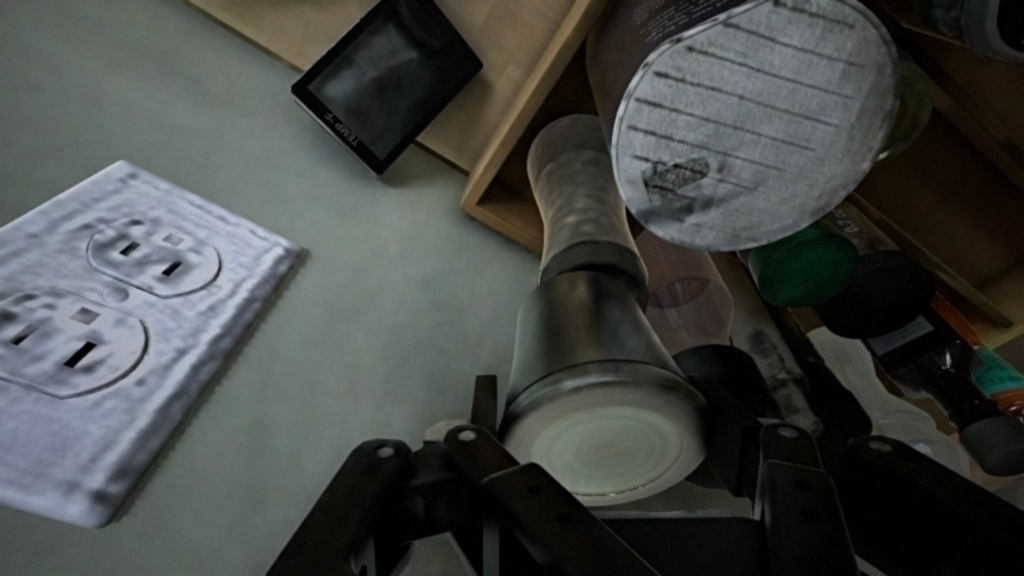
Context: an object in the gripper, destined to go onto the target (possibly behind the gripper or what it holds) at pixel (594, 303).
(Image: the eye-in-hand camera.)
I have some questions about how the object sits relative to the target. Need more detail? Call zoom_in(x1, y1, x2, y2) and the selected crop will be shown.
zoom_in(440, 240, 730, 530)
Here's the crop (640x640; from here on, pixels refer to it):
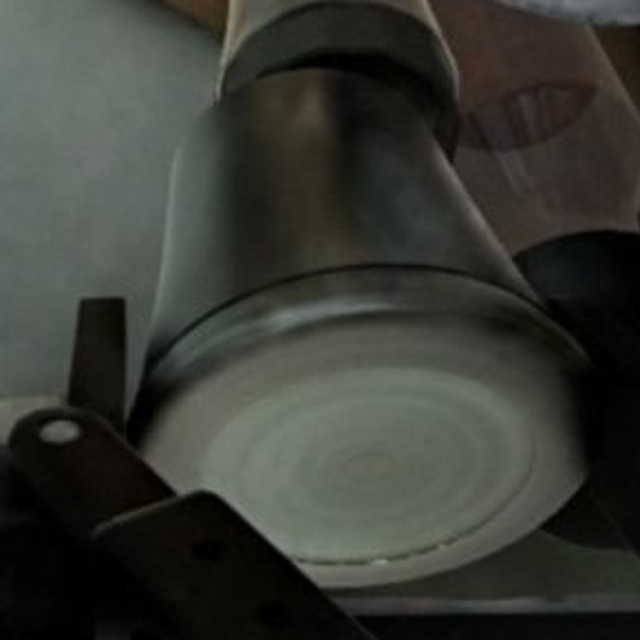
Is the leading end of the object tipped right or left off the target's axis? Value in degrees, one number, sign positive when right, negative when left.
-5
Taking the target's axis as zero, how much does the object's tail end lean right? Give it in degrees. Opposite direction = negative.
5
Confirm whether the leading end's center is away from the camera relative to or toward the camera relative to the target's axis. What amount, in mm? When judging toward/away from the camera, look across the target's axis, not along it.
0.2 mm away
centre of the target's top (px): (341, 140)
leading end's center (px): (302, 175)
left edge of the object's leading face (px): (172, 194)
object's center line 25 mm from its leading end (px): (323, 276)
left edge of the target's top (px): (224, 151)
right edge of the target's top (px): (462, 129)
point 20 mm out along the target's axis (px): (350, 215)
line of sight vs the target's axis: 40 degrees
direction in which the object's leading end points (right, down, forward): [-0.03, -0.60, 0.80]
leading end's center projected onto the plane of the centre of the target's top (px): (300, 145)
